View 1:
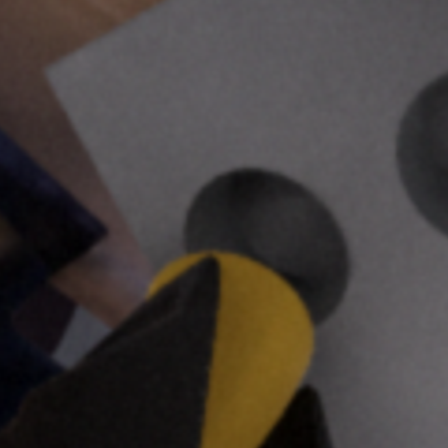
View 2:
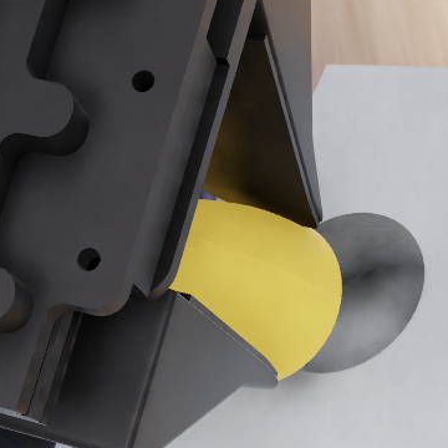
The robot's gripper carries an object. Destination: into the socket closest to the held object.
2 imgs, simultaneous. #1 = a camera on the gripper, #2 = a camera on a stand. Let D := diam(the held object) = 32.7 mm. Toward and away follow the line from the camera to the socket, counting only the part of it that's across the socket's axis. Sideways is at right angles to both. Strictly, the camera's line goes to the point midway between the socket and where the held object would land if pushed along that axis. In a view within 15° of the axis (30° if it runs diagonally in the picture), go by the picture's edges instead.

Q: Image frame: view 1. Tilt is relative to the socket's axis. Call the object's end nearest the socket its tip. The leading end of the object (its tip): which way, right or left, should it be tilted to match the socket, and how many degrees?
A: Right, 10°
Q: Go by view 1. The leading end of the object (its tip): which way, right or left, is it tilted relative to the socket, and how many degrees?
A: Left, 10°
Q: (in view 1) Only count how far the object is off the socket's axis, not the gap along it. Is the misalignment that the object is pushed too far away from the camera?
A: Yes
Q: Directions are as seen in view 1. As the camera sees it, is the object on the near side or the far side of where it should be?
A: the far side
